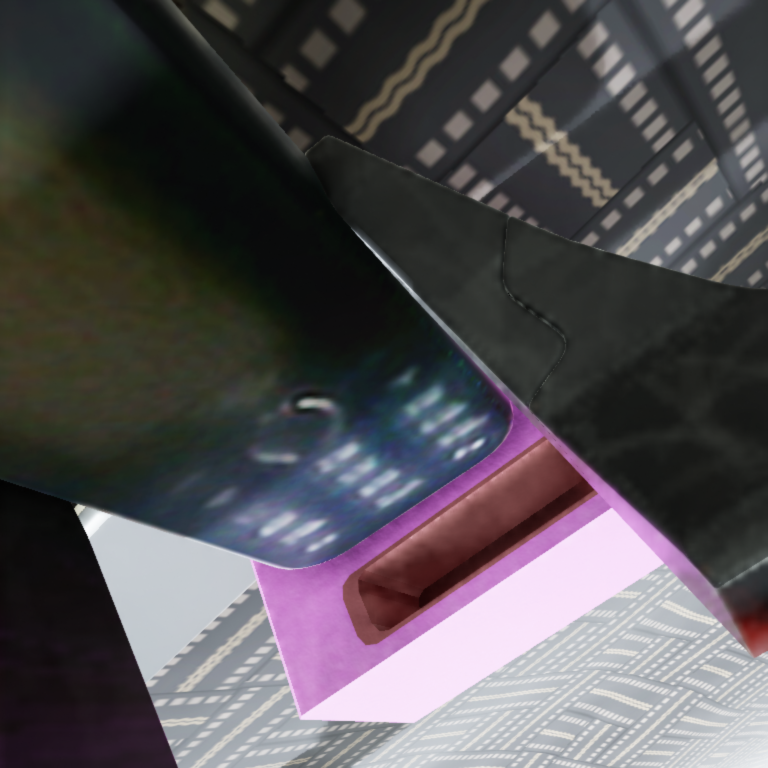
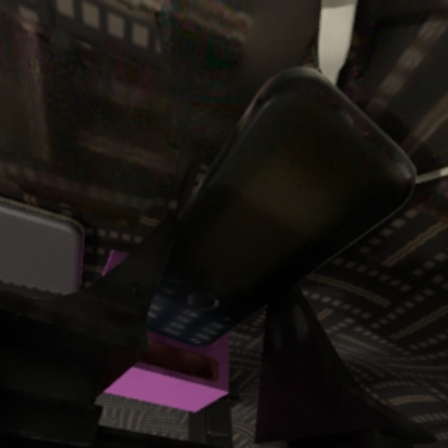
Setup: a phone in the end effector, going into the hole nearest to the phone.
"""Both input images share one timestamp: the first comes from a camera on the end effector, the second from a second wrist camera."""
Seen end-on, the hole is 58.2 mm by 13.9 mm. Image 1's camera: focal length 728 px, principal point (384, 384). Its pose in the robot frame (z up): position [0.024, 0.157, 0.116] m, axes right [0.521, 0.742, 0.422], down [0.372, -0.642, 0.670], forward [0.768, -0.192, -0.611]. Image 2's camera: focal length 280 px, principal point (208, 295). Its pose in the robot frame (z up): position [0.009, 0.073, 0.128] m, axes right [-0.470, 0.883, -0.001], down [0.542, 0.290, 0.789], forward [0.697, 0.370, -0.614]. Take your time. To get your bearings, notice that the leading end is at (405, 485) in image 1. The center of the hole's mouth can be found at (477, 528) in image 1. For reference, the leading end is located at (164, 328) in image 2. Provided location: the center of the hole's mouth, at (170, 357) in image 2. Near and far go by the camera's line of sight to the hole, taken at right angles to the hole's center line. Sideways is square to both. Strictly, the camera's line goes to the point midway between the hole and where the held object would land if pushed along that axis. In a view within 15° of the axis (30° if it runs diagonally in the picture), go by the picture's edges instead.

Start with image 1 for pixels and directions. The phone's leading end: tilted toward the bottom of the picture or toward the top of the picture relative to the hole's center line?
down
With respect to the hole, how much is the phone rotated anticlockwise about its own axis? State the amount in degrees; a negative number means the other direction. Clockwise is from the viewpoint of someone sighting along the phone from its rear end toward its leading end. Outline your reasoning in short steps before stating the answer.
Across its leading end, its midline runs from (322, 541) to (493, 425)
Matched to the hole, that would run from (322, 542) to (492, 424)
So it's rolled about 1° clockwise
=> -1
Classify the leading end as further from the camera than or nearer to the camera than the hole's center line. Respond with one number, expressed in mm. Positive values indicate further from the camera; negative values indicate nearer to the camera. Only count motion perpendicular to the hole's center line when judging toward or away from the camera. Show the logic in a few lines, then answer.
Image 1: leading end at (405, 485), hole at (477, 528)
Image 2: leading end at (164, 328), hole at (170, 357)
Let g be the gap along the axis, d the offset away from image 1's camera, and s the offset downward in image 1
s ≈ -0.9 mm
In image 1 it looks 17.1 mm out along the axis: 0.47 g + 0.88 d + 0.01 s = 17.1
In image 2 it looks -15.1 mm across the axis (right is positive): -0.89 d - 0.45 s = -15.1
Solving: g = 3.8 mm, d = 17.4 mm
=> 17.4
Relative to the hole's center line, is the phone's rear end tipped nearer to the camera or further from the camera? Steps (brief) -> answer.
Leading end at (405, 485)
50 mm back along its center line: (262, 395)
If it were straight, that would be at (245, 400)
The difference has a component of 12.2 px nearer to the camera
At about 4.4 px/mm, that's 12.2 / 4.4 = 2.8 mm
Its rear end leans asin(2.8 / 50) = 3° that way, so its leading end points further from the camera
=> nearer
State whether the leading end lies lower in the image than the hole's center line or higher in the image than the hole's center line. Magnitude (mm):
0.9 mm higher
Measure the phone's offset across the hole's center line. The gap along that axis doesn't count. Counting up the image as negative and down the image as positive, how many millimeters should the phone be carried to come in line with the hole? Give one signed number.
+0.9 mm
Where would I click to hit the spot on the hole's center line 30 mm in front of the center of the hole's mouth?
(400, 488)
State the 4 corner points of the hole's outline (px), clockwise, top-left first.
(353, 577), (580, 415), (621, 471), (377, 637)
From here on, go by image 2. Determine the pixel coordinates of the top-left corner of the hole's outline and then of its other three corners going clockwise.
(125, 333), (214, 359), (213, 380), (119, 355)
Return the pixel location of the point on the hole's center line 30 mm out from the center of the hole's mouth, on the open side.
(192, 335)
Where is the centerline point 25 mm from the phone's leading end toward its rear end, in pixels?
(182, 309)
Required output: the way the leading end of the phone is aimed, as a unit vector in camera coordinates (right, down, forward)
[-0.52, 0.50, 0.69]
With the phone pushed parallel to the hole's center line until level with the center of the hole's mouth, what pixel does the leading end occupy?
(161, 331)
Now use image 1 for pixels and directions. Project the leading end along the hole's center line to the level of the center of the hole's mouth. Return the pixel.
(414, 490)
